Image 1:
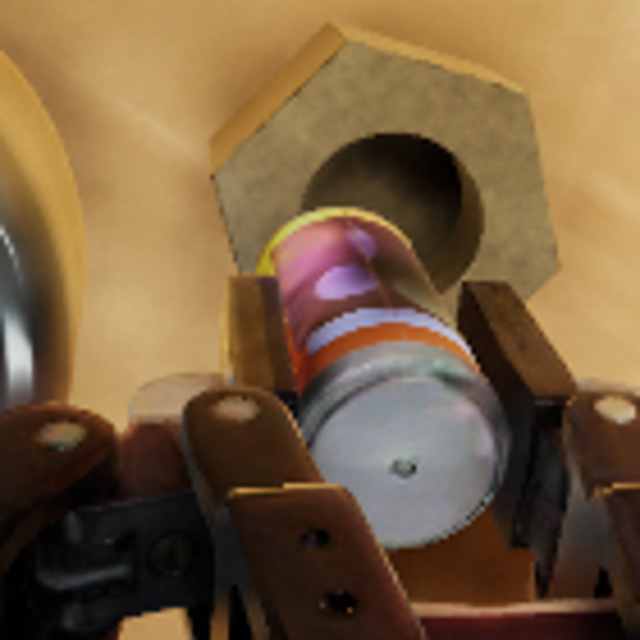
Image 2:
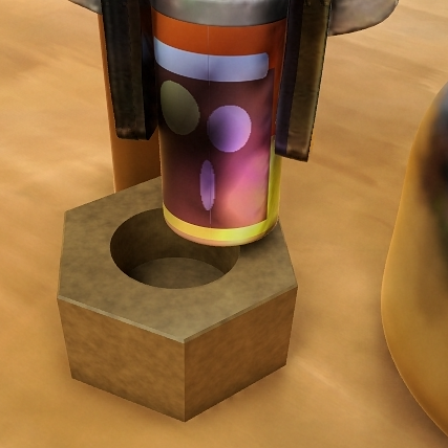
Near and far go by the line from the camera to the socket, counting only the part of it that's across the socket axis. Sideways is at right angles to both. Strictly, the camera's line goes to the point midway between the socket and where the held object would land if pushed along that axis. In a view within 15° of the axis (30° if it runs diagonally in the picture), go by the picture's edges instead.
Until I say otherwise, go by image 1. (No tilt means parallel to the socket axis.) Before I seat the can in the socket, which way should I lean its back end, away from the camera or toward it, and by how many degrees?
Toward the camera, by 5 degrees.
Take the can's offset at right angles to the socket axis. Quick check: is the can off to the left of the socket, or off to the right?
It's off to the left.
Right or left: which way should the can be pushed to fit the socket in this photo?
It should be pushed to the right.
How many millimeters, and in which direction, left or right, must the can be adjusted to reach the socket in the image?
12.5 mm, right
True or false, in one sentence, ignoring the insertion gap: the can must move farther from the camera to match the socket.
False, it must not move farther from the camera.
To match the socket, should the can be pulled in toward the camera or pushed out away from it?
Pulled in
